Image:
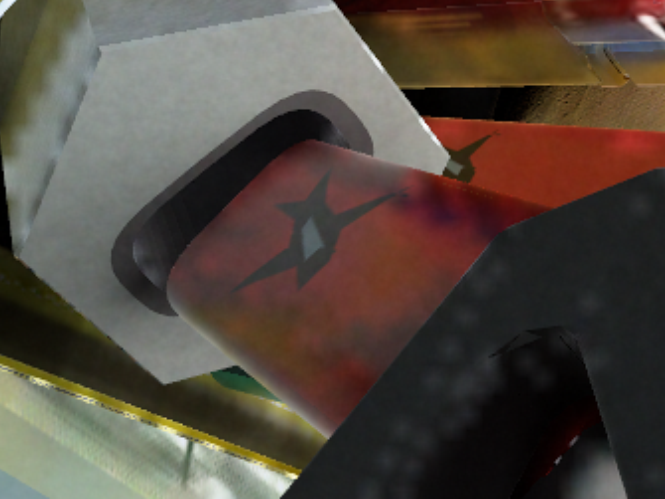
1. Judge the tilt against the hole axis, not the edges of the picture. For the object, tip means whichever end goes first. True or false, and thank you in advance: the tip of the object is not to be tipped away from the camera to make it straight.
True
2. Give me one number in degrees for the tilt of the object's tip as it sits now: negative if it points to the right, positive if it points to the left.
+14.0°
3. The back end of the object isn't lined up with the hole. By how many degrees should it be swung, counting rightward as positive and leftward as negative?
-14.0°
